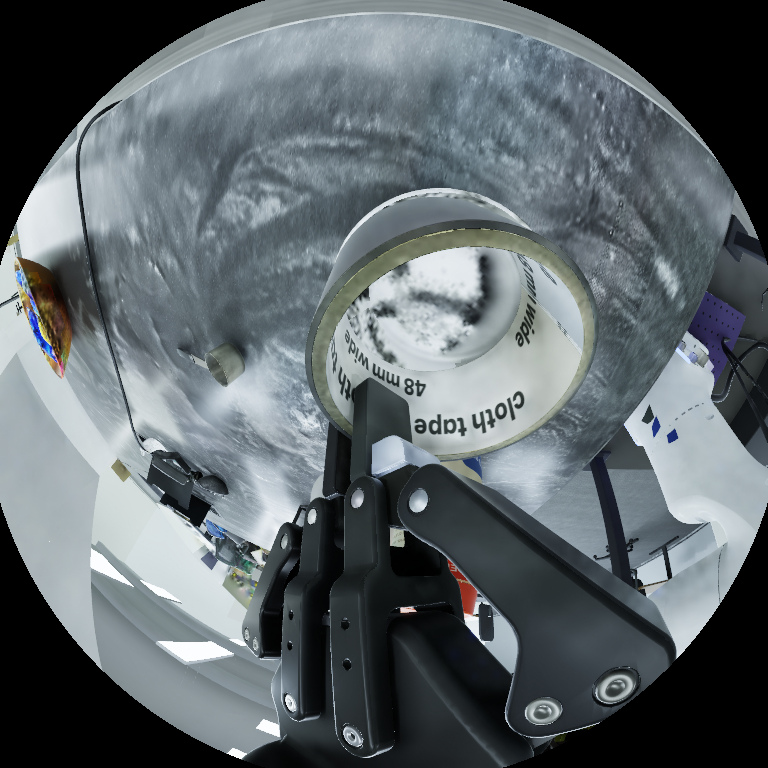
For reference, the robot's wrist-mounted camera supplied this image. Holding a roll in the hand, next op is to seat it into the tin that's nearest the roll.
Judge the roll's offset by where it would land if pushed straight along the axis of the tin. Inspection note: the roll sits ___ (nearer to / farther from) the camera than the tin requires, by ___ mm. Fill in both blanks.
Nearer to, 11.1 mm
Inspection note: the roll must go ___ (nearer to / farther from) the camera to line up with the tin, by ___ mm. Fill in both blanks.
Farther from, 11.1 mm
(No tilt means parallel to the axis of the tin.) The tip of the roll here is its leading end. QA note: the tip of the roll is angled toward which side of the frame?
Left
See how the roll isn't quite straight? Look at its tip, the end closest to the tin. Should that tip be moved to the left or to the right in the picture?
Right
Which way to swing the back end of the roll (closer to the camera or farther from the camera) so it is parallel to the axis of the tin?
Closer
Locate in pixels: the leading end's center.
(436, 301)
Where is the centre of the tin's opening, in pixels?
(442, 309)
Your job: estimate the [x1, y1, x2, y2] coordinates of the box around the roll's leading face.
[329, 196, 531, 379]
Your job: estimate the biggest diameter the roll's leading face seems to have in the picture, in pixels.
203
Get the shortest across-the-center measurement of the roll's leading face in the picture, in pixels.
181
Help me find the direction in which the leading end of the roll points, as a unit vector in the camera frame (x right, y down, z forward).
[-0.01, -0.68, 0.73]
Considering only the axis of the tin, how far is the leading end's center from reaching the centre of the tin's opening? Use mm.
19.5 mm
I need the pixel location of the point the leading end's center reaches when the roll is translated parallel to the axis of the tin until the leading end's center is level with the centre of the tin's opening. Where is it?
(438, 287)
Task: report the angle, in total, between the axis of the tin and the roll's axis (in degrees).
15
